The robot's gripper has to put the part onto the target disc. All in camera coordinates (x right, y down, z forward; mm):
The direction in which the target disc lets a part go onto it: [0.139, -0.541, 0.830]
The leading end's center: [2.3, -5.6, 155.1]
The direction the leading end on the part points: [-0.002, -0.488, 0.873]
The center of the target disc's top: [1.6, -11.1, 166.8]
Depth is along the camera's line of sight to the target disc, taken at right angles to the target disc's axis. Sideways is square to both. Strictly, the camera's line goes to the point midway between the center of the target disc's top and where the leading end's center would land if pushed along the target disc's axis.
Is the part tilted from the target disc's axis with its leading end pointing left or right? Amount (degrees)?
left, 7 degrees
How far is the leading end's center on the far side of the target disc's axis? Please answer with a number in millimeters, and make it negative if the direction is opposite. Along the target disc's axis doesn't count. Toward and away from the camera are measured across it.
-2
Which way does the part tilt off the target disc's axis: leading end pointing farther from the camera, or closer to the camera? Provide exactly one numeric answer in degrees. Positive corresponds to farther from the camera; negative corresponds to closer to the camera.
6
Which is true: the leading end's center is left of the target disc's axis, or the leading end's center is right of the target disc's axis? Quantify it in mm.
right, 2 mm
